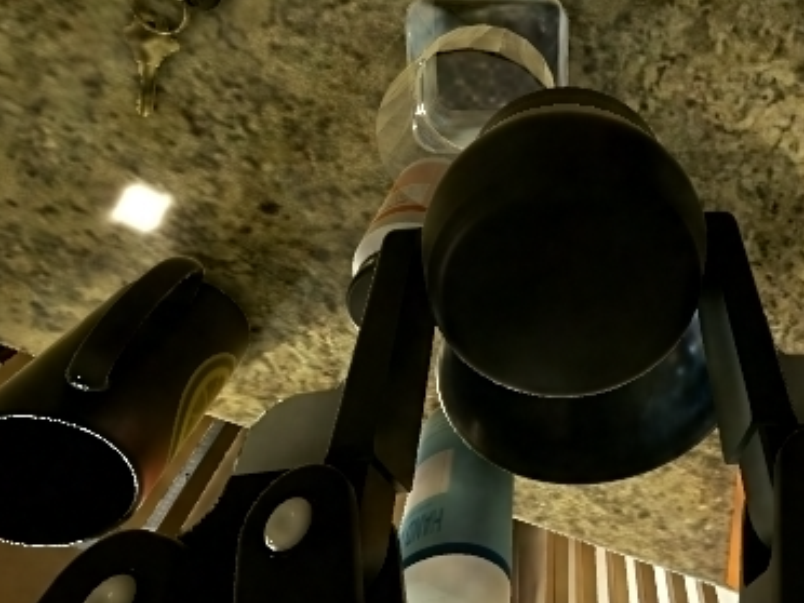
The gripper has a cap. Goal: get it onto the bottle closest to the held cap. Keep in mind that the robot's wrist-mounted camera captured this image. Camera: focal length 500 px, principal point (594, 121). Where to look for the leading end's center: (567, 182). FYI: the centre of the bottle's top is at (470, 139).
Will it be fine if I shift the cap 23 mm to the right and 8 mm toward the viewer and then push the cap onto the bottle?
Not yet. That move goes the wrong way. Tilt the cap's tail end 4.4 degrees to the right, pivoting on its leading end. Shift the cap 23 mm to the left and 8 mm toward the viewer. Then push it straight on.
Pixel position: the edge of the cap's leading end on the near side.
(574, 86)
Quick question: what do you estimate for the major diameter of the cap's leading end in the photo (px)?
199
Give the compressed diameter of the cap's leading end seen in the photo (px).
180
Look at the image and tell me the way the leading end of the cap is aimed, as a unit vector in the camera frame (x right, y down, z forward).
[-0.05, -0.32, 0.95]
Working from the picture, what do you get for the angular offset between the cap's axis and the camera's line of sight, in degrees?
25.6
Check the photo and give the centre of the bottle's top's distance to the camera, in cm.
12.3 cm
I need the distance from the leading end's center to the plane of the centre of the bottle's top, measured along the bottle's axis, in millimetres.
6
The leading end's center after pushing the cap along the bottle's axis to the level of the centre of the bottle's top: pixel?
(565, 172)
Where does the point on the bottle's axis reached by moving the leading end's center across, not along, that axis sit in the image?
(468, 148)
